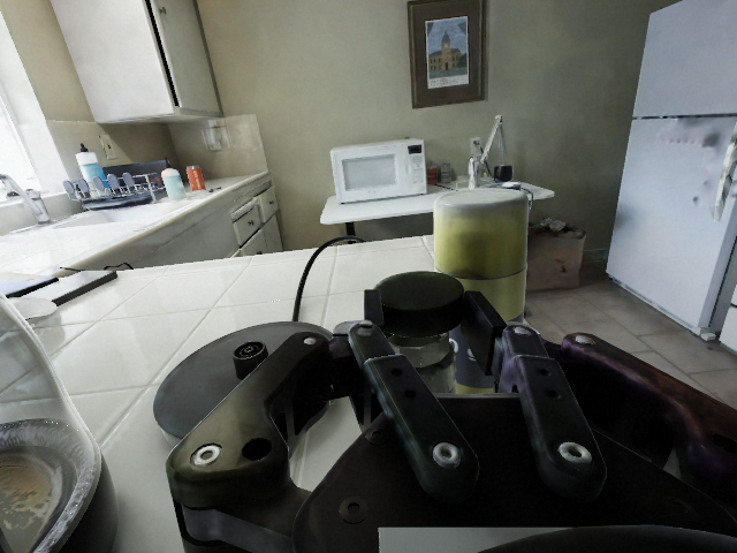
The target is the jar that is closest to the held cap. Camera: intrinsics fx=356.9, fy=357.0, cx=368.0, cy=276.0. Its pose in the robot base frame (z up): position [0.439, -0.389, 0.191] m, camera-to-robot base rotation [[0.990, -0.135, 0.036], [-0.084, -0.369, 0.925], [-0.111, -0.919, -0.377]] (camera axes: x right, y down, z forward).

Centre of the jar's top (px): [413, 328]
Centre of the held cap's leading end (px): [418, 314]
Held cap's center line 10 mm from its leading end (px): [417, 296]
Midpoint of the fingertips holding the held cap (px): [419, 308]
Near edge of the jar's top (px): [414, 349]
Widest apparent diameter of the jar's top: 71 px
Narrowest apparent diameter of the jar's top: 37 px
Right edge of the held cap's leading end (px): [463, 311]
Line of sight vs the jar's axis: 59 deg
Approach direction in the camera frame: [0.11, 0.92, 0.38]
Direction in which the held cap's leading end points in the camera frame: [0.12, 0.91, 0.40]
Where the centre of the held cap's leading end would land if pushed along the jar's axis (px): [419, 336]
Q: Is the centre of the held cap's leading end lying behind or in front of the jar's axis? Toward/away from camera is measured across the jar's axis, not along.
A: In front
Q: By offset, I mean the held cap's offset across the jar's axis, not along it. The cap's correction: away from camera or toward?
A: Away from the camera.
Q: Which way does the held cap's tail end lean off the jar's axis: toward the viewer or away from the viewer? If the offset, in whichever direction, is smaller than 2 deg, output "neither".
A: neither
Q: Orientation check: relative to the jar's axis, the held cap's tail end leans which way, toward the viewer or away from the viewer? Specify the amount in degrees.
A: Toward, 1 deg
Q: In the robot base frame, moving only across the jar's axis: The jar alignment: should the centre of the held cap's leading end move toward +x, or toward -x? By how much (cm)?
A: -x, 0.15 cm
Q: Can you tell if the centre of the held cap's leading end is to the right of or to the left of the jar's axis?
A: Right
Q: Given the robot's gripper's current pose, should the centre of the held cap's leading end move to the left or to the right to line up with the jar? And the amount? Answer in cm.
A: Left, 0.31 cm
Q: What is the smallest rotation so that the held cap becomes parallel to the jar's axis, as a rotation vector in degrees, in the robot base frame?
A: [-1, 0, 0]
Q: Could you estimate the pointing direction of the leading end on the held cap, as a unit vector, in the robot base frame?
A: [0.01, 0.02, -1.00]
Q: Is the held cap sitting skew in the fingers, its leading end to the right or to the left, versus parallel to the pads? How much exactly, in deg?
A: Right, 8 deg
